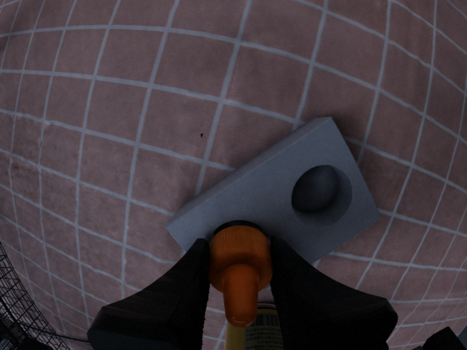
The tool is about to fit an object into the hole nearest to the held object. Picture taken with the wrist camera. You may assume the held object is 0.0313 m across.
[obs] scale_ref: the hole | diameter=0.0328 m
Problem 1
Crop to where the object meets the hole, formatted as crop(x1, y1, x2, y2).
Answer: crop(150, 180, 310, 340)
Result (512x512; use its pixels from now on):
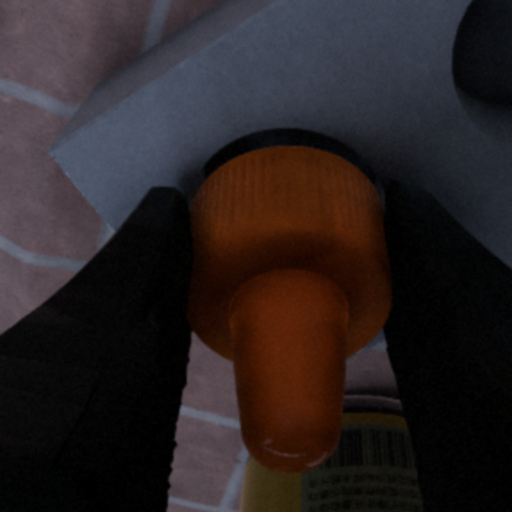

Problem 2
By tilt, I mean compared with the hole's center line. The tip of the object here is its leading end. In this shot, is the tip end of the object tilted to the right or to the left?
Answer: It's tilted to the left.

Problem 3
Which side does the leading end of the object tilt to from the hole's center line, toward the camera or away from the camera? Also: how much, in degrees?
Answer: toward, 7.4°

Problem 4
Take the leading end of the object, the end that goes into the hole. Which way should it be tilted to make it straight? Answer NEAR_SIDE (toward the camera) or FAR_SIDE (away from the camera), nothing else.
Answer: FAR_SIDE
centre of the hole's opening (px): [287, 218]
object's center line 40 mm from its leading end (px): [294, 425]
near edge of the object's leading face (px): [292, 143]
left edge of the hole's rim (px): [187, 211]
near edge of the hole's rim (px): [292, 128]
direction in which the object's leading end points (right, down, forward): [0.00, -0.34, 0.94]
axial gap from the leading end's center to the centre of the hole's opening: 2.3 mm
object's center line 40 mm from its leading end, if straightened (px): [274, 397]
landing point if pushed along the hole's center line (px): [286, 217]
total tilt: 8.3°
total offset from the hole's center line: 0.2 mm
